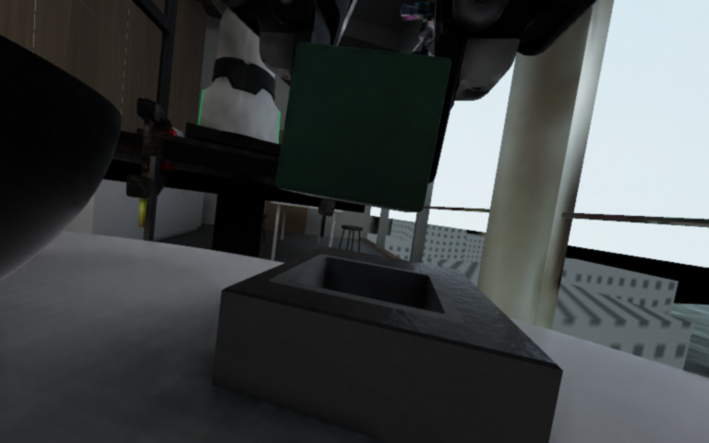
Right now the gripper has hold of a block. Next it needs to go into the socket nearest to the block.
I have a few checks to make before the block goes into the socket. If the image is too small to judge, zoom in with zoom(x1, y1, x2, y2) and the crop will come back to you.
zoom(120, 23, 540, 443)
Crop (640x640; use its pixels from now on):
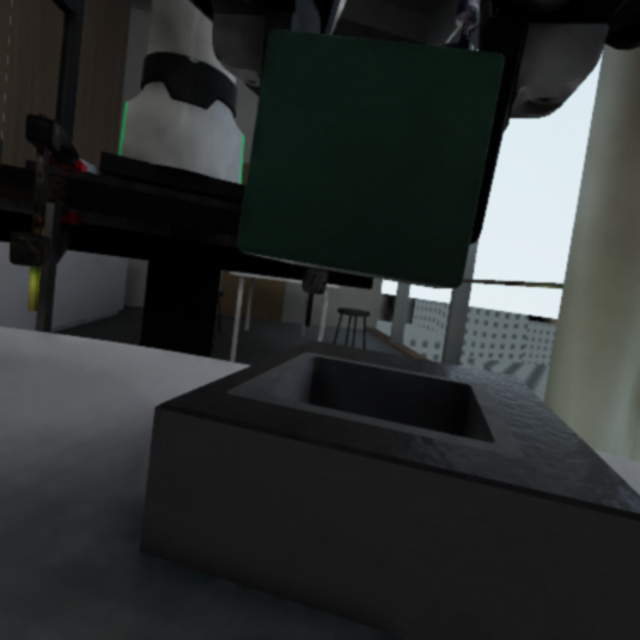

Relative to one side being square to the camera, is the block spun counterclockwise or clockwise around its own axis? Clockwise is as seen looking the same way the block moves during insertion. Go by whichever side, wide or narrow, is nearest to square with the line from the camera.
clockwise

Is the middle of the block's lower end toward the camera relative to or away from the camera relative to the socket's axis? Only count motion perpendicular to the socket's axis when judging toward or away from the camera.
toward

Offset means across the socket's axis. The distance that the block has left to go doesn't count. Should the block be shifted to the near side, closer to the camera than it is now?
No

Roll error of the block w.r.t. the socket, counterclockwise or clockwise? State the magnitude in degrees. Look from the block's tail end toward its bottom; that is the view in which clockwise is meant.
5° counterclockwise

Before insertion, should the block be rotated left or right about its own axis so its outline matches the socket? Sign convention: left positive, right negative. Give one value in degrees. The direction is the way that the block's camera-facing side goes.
5

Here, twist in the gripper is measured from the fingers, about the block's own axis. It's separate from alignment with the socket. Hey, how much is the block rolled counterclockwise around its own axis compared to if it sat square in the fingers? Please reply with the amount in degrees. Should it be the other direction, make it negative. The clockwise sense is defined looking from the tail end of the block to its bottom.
6

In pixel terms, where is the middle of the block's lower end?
(355, 273)

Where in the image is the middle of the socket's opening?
(380, 387)

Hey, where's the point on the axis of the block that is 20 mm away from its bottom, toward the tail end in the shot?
(372, 173)

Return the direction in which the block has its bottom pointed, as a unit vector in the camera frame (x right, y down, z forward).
[-0.17, 0.98, 0.06]

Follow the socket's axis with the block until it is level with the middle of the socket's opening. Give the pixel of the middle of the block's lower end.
(339, 389)
